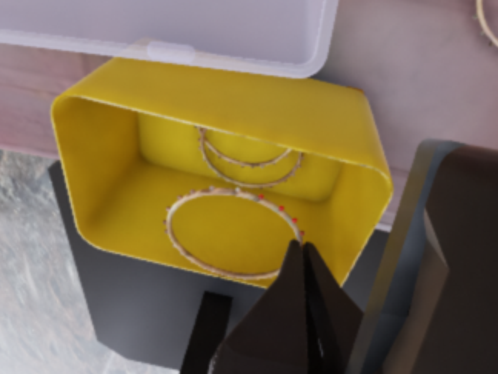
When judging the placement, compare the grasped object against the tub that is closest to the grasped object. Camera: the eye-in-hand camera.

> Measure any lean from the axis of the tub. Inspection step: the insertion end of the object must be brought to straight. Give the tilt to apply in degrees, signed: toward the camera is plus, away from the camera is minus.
-5°
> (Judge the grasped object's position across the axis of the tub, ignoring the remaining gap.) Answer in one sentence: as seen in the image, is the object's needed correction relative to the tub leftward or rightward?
Its needed correction is leftward.
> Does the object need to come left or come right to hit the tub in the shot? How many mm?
Left, 10.4 mm
